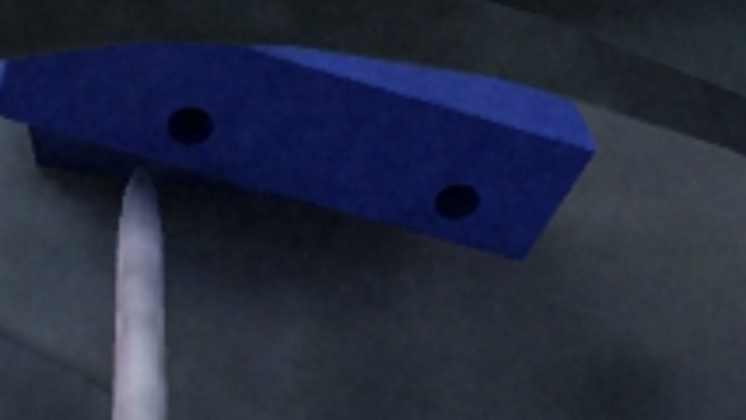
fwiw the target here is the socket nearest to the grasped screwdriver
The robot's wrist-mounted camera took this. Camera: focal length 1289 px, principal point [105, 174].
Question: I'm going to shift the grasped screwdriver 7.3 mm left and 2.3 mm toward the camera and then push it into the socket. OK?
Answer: Not yet. That move goes the wrong way. Swing the grasped screwdriver's back end 4° away from the camera, pivoting on its leading end. Shift the grasped screwdriver 7.3 mm right and 2.3 mm toward the camera. Then guide it straight in.

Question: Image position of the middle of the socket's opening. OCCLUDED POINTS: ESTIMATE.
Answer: [190, 126]

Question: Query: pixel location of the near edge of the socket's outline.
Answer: [190, 106]

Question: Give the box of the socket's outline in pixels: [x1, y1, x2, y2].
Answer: [166, 106, 213, 145]

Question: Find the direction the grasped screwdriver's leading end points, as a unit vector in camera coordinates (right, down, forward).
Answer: [0.02, -0.54, 0.84]

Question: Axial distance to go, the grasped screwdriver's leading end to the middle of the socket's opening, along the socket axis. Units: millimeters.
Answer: 7.5 mm

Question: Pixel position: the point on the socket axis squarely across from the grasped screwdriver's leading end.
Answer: [191, 156]

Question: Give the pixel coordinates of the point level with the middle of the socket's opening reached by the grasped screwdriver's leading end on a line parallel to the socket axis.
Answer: [140, 140]

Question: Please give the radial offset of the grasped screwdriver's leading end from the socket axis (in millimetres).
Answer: 7.6
